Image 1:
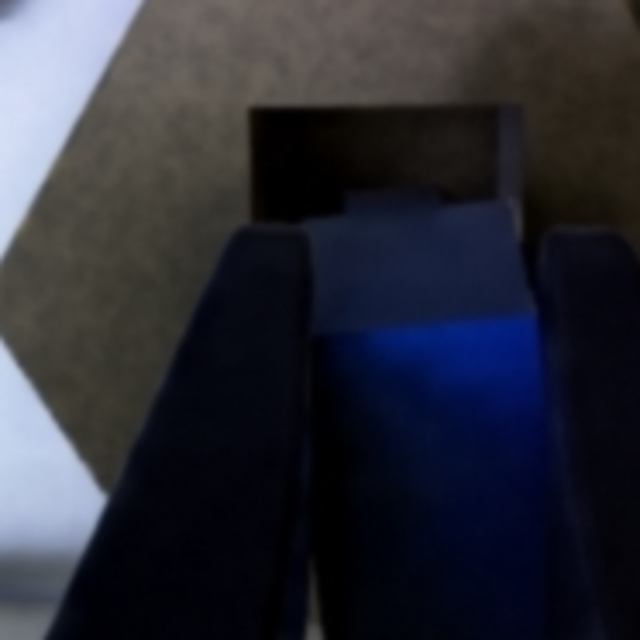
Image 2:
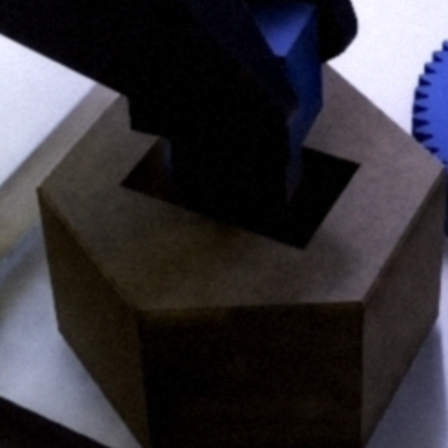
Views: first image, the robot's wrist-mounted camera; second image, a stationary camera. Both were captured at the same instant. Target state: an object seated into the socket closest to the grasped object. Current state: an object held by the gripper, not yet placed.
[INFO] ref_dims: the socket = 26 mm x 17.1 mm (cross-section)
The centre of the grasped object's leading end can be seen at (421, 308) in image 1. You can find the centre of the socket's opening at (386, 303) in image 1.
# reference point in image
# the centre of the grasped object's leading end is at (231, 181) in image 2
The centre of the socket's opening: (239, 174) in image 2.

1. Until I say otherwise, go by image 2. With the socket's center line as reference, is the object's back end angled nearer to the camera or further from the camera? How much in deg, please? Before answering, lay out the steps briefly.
If it were straight, the object would be seen about 47° from end-on
It's seen about 50° from end-on
Its back end leans 50 - 47 = 3° further from the camera, so its leading end points nearer to the camera
Answer: Further, 3°
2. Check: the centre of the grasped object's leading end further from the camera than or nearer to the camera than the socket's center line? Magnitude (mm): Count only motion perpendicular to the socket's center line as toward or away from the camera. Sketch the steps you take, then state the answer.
Image 2: leading end at (231, 181), socket at (239, 174)
Image 1: leading end at (421, 308), socket at (386, 303)
Let g be the gap along the axis, d the offset away from image 2's camera, and s the offset to the right in image 2
s ≈ -1.1 mm
In image 2 it looks -0.8 mm out along the axis: 0.74 g + 0.68 d = -0.8
In image 1 it looks 2.2 mm across the axis (right is positive): -0.9 d - 0.43 s = 2.2
Solving: g = 0.7 mm, d = -1.9 mm
Answer: Nearer, 1.9 mm
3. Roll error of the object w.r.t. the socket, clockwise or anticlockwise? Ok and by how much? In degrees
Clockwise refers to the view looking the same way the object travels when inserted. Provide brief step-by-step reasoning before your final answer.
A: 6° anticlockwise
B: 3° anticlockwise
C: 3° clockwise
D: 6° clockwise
Across its leading end, its midline runs from (172, 167) to (292, 195)
Matched to the socket, that would run from (175, 164) to (289, 199)
So it's rolled about 6° anticlockwise
Answer: A
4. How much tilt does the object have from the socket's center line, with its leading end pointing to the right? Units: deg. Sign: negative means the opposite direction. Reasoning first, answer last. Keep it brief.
Leading end at (231, 181)
10 mm back along its center line: (226, 119)
If it were straight, that would be at (228, 121)
The difference has a component of 1.4 px to the left
At about 8.14 px/mm, that's 1.4 / 8.14 = 0.2 mm
Its back end leans asin(0.2 / 10) = 1° that way, so its leading end points to the right
Answer: 1
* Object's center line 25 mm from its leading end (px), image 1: (431, 516)
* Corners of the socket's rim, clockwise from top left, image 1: (248, 106), (523, 104), (518, 491), (256, 493)
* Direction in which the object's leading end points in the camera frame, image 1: [0.04, -0.23, 0.97]
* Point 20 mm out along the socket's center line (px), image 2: (234, 52)
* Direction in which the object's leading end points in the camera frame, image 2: [0.11, 0.82, 0.56]
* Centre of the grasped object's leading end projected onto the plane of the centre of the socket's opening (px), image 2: (231, 185)
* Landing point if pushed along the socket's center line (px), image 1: (420, 304)
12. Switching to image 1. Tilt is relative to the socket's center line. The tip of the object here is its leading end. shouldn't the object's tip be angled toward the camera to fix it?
no
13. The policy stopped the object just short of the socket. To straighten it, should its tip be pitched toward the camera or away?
Its tip should be pitched away from the camera.
